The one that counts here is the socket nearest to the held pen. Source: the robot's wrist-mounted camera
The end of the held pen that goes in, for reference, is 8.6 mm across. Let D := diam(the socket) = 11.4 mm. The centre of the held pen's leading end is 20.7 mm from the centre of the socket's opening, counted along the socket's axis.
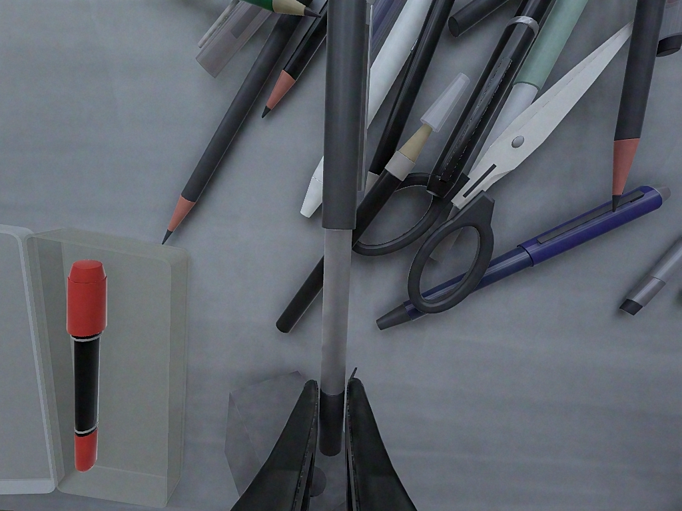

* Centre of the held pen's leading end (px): (330, 446)
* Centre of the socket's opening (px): (312, 480)
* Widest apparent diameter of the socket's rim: 31 px
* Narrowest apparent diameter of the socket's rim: 29 px
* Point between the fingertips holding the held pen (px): (333, 390)
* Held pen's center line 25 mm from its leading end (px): (332, 383)
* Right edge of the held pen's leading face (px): (342, 447)
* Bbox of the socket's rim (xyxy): [297, 465, 326, 496]
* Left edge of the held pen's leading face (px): (318, 444)
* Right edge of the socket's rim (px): (326, 484)
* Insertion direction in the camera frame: [-0.18, 0.94, 0.28]
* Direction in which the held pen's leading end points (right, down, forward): [-0.04, 0.98, 0.20]
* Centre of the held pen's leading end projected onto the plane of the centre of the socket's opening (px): (321, 487)
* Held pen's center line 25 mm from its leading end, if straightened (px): (343, 389)

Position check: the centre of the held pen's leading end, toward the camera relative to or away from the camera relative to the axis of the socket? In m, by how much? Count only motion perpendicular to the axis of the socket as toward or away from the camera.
0.002 m toward

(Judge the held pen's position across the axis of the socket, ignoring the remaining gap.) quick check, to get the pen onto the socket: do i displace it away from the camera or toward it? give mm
away from the camera, 2 mm

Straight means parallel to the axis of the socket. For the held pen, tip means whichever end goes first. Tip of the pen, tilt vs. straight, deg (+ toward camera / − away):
4°

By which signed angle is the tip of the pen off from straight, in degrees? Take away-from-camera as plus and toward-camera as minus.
-4°

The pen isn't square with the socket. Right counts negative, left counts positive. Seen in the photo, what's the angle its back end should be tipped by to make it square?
-9°

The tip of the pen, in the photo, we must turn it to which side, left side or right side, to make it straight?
left

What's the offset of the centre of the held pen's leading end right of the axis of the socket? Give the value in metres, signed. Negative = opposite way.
0.004
